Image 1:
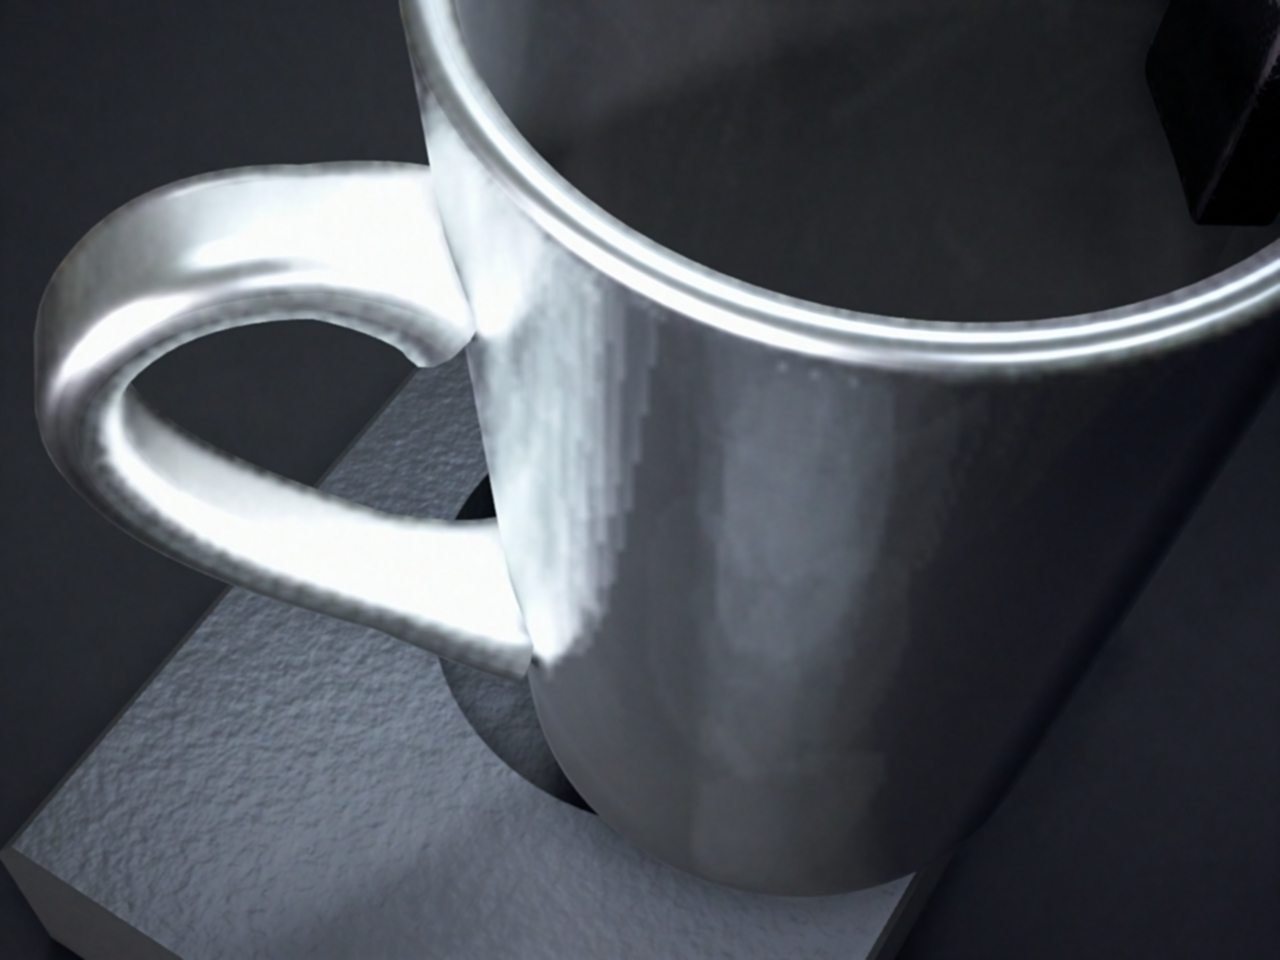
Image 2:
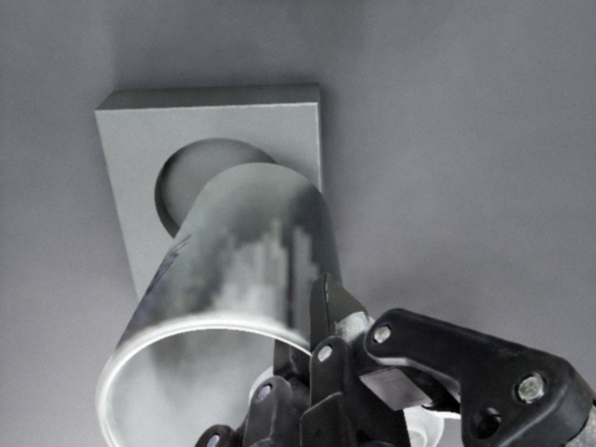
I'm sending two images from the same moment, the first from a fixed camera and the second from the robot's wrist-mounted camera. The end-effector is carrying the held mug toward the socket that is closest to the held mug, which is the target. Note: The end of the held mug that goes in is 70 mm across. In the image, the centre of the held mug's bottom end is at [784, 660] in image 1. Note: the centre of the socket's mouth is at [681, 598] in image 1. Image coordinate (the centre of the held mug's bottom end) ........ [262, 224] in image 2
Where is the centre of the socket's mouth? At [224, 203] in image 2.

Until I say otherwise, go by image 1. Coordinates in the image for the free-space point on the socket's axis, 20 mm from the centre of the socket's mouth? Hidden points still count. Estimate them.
[685, 522]
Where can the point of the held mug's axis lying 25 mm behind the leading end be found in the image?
[803, 565]
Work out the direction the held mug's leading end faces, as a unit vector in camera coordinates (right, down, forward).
[-0.03, 0.54, 0.84]
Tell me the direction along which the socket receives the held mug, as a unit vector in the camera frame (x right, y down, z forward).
[-0.01, 0.55, 0.83]
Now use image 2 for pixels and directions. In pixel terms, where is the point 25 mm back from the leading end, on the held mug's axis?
[257, 252]
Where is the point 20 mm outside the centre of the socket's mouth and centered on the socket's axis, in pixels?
[218, 224]
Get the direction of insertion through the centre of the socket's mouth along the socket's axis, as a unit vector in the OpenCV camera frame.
[0.06, -0.50, 0.86]
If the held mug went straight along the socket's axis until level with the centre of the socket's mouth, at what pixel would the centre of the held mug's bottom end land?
[264, 214]
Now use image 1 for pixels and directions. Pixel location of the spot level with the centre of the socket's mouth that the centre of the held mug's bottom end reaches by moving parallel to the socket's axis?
[779, 696]
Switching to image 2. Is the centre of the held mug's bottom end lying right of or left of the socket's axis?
Right
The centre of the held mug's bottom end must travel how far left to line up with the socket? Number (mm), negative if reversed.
20.6
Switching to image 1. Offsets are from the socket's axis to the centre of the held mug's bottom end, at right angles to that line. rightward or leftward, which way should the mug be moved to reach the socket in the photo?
leftward
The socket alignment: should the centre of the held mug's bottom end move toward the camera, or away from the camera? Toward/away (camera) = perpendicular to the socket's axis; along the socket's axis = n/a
Away
